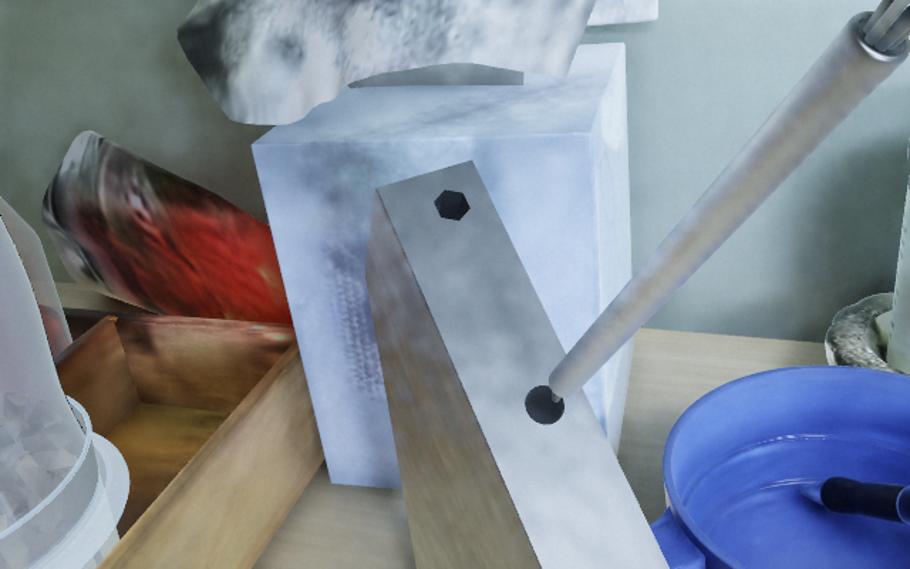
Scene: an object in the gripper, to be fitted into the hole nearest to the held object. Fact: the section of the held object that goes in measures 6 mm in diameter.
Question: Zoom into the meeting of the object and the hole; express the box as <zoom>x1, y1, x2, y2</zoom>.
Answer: <zoom>480, 340, 630, 490</zoom>
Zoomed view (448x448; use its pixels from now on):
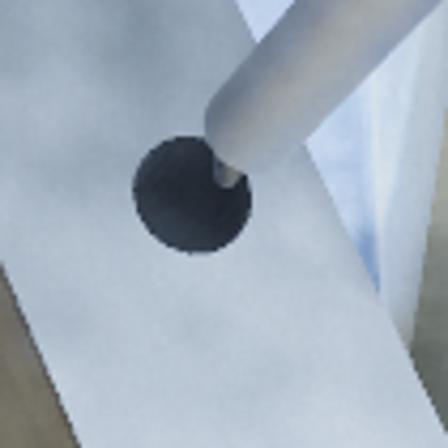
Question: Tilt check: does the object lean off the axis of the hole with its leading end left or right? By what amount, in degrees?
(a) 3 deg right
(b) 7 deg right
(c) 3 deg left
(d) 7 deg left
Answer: c
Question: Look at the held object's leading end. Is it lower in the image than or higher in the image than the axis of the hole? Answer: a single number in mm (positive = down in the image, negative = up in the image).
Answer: -0.1
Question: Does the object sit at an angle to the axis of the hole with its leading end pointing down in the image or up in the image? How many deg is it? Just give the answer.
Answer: 2 deg down
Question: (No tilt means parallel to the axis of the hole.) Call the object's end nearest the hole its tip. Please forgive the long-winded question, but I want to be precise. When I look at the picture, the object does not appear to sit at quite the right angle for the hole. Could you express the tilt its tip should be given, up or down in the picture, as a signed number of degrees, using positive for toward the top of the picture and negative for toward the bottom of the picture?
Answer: +2°
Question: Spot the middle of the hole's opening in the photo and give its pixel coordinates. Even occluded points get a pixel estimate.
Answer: (192, 194)
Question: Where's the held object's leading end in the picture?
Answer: (223, 156)
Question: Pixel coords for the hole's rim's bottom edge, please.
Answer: (195, 254)
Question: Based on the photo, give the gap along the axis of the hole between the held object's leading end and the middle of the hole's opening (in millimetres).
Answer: 8.3
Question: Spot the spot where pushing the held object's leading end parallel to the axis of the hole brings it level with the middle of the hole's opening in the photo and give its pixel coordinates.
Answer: (192, 192)
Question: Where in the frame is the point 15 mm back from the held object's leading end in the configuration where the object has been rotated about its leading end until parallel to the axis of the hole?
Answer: (286, 81)
